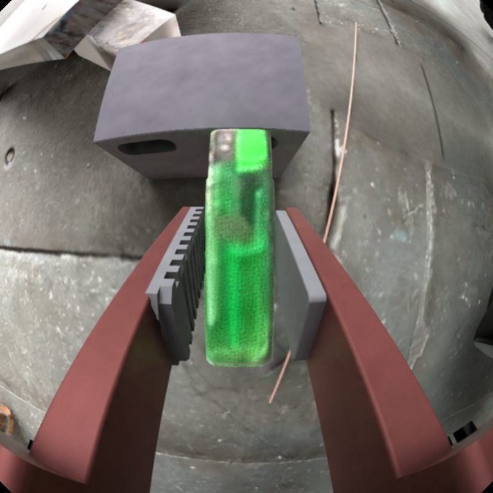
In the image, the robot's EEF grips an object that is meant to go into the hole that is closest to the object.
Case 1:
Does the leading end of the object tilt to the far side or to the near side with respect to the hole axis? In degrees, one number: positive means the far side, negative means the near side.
4
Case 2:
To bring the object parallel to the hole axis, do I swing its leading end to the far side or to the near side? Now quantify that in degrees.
4 degrees to the near side
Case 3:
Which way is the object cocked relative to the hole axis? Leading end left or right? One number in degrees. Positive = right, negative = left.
0
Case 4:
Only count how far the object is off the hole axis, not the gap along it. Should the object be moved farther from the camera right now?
Yes
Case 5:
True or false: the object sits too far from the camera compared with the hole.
False
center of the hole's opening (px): [245, 143]
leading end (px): [240, 136]
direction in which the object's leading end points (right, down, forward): [0.00, -1.00, 0.04]
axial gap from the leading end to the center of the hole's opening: 1 mm
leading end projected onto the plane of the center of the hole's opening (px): [240, 132]
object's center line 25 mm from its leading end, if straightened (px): [240, 202]
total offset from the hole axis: 10 mm
